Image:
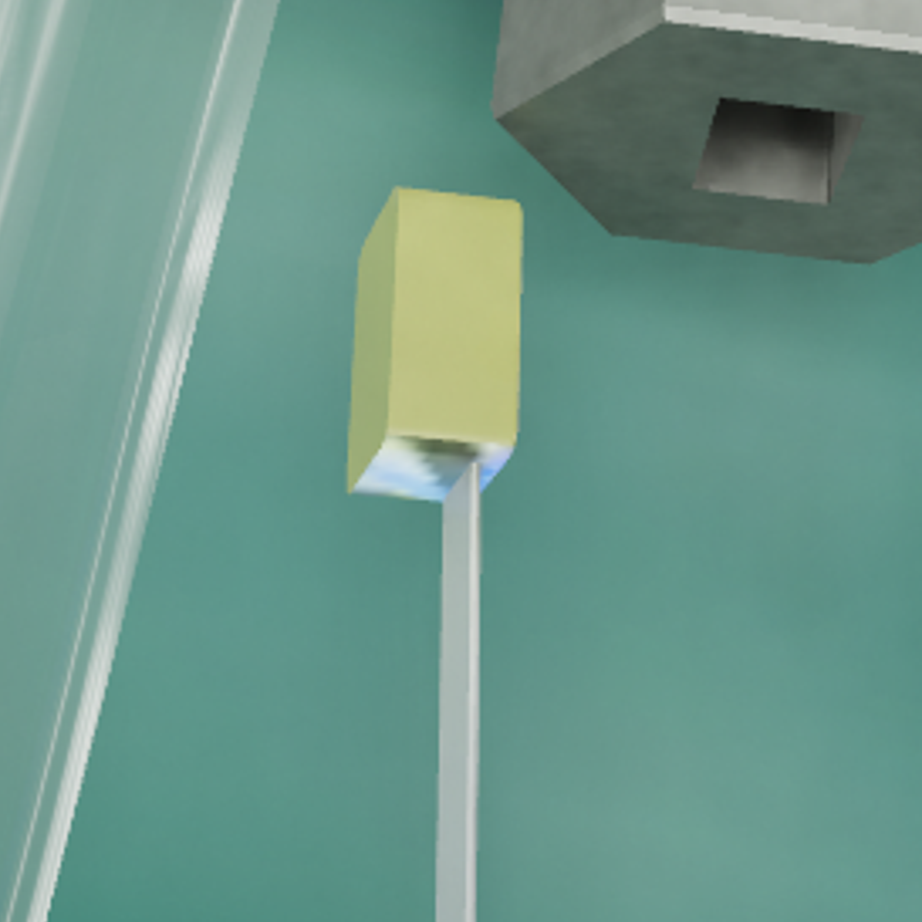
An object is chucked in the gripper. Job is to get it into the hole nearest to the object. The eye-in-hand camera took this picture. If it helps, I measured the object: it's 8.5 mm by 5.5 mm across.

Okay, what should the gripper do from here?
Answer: Tilt the object's rear end 5° left, pivoting on its leading end. Turn it 11° counterclockwise, as seen from its rear end. Move the object 14.5 mm right and 3.4 mm closer to the camera. Then slide it straight in.
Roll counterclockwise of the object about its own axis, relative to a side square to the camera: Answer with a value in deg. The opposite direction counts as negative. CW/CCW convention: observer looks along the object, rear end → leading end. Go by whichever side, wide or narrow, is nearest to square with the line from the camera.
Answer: -12
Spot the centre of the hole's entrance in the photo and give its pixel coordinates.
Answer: (776, 153)
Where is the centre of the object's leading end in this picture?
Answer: (439, 223)
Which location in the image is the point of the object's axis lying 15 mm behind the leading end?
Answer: (426, 557)
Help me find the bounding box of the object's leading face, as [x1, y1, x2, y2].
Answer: [358, 178, 524, 265]
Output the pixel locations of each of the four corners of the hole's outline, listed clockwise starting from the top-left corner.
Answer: (719, 97), (865, 115), (828, 204), (691, 188)
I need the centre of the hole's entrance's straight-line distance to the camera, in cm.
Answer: 11.8 cm
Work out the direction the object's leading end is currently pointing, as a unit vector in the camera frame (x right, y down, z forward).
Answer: [-0.01, -0.87, 0.49]
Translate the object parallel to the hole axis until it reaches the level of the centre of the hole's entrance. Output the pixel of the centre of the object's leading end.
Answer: (448, 156)
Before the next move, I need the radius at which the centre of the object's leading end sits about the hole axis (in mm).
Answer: 14.9
